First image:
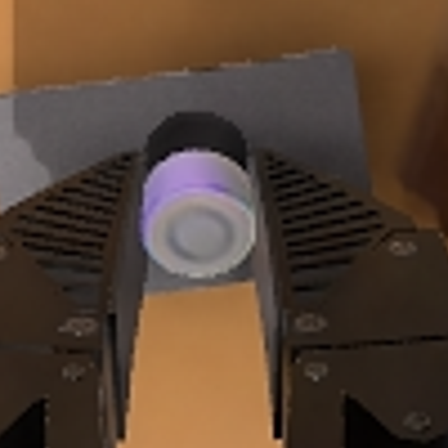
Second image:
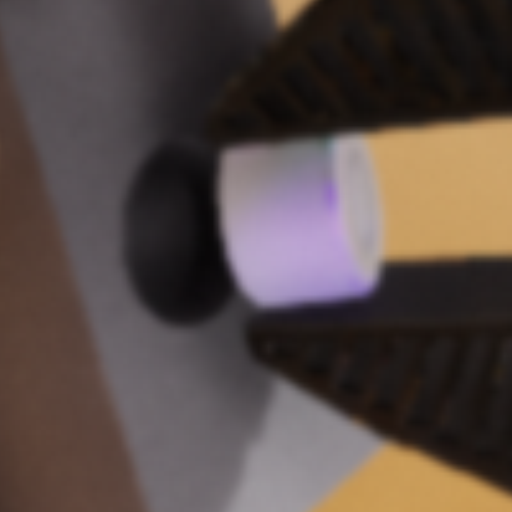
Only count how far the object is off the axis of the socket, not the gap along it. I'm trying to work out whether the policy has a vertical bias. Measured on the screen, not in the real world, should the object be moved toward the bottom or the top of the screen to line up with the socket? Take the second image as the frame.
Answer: Bottom
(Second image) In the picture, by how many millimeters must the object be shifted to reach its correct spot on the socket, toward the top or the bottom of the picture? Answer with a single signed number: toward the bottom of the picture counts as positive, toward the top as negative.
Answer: +2.0 mm
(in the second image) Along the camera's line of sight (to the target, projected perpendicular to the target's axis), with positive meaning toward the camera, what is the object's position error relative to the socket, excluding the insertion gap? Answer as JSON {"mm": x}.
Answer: {"mm": -5.6}
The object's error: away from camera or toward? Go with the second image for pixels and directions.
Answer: Away from the camera.
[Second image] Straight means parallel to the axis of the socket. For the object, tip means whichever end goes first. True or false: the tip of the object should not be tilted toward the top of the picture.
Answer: False
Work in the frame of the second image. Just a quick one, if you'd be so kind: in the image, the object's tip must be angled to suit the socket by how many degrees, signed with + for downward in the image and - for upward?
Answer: -7°
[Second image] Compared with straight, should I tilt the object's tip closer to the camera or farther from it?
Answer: Farther from the camera.
